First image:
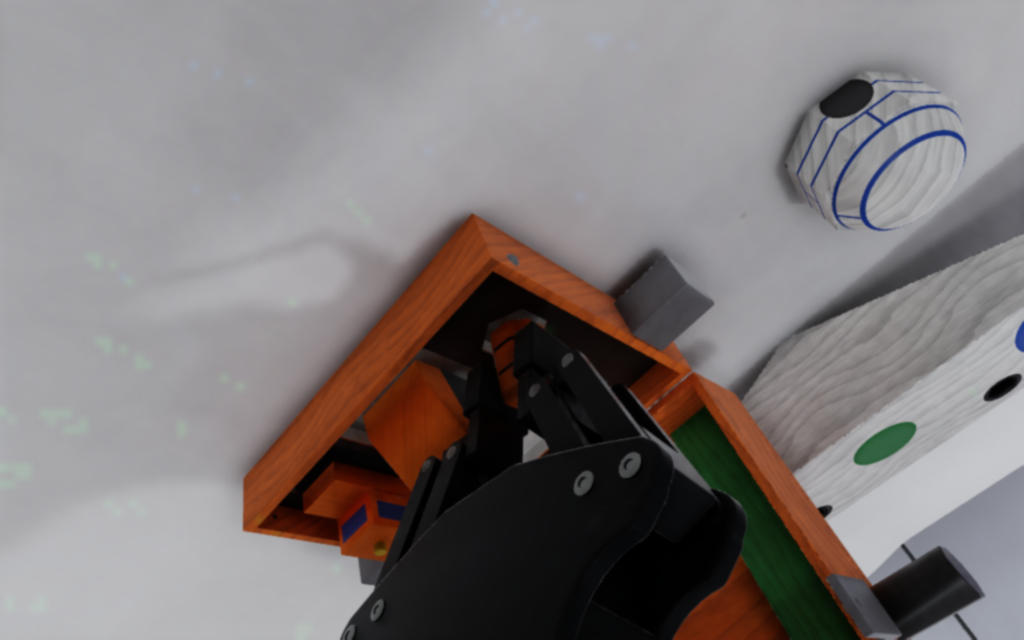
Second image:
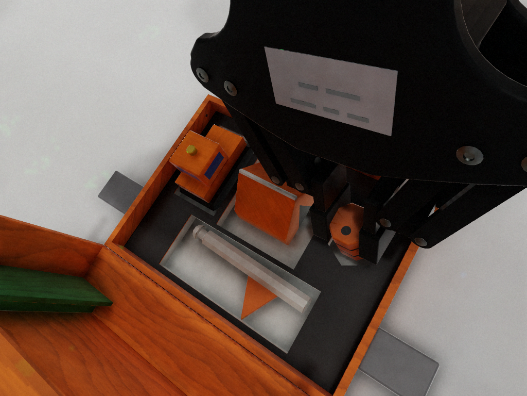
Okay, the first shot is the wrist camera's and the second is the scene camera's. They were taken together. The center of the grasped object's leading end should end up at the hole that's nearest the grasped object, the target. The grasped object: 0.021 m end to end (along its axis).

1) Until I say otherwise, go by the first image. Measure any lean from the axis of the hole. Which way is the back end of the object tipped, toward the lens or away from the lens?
Away from the lens

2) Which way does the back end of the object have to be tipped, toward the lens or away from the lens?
Toward the lens
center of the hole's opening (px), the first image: (514, 336)

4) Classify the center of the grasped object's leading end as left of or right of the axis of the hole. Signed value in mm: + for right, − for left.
1

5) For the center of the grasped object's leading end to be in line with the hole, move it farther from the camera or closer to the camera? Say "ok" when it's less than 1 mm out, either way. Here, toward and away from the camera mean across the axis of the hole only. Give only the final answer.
farther

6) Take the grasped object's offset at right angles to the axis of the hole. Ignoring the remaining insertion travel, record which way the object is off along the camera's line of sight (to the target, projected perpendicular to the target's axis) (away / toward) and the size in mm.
Toward, 2 mm

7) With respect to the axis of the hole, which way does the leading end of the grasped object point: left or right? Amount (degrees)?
7.2 deg right

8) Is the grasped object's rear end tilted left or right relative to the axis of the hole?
left
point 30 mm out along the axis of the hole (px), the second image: (352, 222)
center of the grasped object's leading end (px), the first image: (516, 335)
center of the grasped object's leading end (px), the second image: (357, 241)
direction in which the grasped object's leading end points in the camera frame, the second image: [0.36, 0.41, 0.84]
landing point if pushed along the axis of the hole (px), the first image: (515, 331)
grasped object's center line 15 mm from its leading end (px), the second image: (352, 228)
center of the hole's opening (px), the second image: (353, 243)
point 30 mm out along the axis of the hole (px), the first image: (547, 415)
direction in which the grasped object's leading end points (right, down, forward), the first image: [-0.18, -0.75, 0.64]
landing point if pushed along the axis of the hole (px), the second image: (357, 242)
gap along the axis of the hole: 2 mm

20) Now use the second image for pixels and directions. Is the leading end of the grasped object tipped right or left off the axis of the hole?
right
